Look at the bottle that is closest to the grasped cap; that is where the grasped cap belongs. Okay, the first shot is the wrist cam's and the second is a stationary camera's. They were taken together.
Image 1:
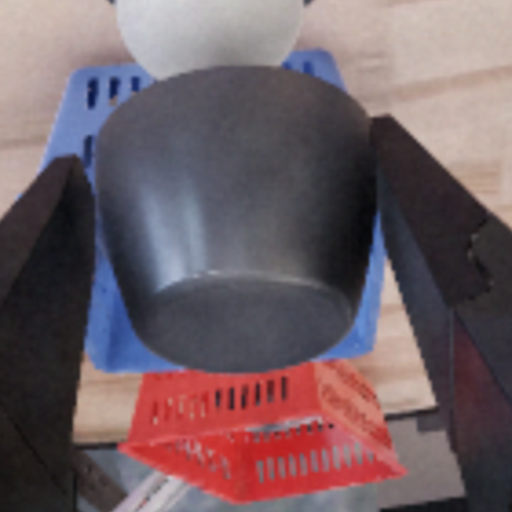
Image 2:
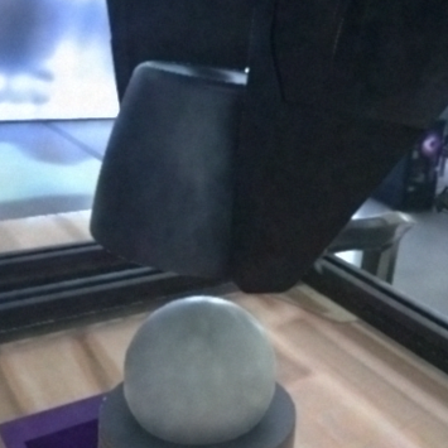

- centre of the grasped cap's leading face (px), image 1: (235, 158)
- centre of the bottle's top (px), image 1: (212, 75)
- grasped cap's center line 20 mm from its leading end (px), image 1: (242, 265)
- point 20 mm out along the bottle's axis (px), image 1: (217, 177)
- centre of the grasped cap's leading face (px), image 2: (208, 235)
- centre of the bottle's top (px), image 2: (202, 304)
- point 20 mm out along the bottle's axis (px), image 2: (203, 215)
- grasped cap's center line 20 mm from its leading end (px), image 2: (219, 135)
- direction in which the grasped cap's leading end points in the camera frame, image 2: [-0.16, 0.92, 0.35]
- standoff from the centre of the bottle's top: 16.7 mm
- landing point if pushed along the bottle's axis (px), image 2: (206, 310)
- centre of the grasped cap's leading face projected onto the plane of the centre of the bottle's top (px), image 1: (230, 74)

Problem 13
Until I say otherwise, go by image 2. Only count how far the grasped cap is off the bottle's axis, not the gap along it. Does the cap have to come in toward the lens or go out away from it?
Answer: out

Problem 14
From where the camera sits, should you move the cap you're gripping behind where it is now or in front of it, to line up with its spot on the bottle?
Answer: Behind

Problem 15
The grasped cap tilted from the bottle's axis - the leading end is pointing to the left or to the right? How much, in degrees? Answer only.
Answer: 5° left

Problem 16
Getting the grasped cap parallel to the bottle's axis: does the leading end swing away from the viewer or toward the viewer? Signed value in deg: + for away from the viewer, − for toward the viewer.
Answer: 1

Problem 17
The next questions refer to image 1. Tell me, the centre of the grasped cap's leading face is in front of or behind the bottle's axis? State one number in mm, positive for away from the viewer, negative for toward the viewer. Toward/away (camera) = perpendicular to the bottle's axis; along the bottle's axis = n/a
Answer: 0.0
